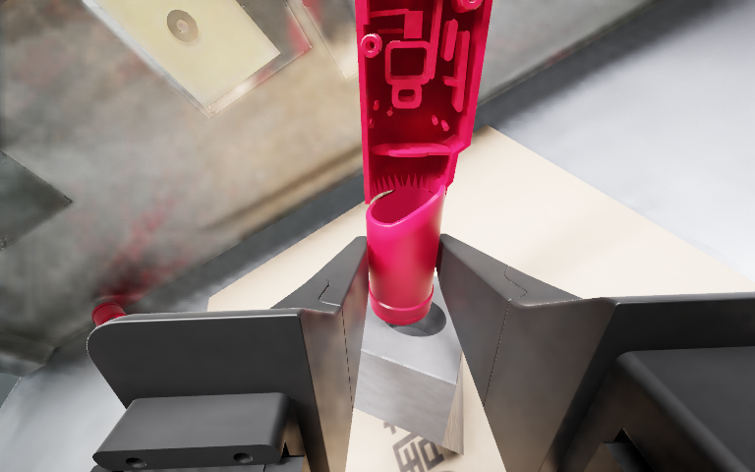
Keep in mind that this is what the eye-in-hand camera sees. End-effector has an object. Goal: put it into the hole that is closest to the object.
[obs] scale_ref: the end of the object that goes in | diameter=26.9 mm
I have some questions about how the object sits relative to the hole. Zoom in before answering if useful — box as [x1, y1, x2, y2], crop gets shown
[250, 80, 560, 390]
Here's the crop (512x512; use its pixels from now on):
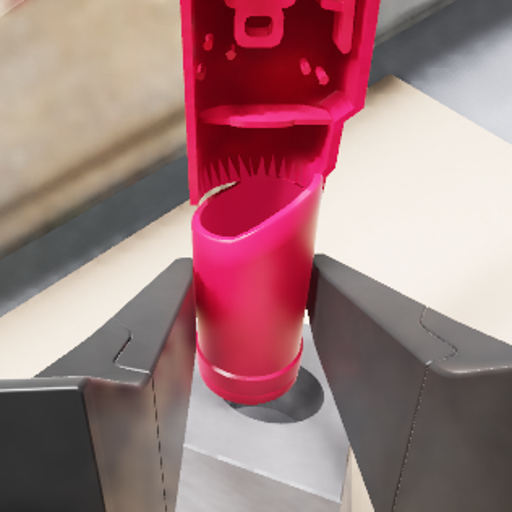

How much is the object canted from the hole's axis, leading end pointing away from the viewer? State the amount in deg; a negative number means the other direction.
+14

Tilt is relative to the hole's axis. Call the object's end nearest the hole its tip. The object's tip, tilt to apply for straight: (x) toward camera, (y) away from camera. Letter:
x

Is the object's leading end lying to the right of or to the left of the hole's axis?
Left

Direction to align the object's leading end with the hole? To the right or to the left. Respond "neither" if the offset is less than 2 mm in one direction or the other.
Right

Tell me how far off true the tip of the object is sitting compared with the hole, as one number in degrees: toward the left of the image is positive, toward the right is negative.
-3°

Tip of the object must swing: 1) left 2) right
1
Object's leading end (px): [247, 364]
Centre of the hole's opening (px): [270, 386]
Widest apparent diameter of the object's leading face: 100 px
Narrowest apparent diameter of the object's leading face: 76 px
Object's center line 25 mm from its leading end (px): [250, 291]
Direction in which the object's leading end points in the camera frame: [0.02, 0.81, 0.59]
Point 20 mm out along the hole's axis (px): [279, 320]
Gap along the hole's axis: 6.1 mm
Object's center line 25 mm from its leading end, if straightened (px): [258, 278]
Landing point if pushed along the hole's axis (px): [245, 383]
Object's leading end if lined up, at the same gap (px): [272, 366]
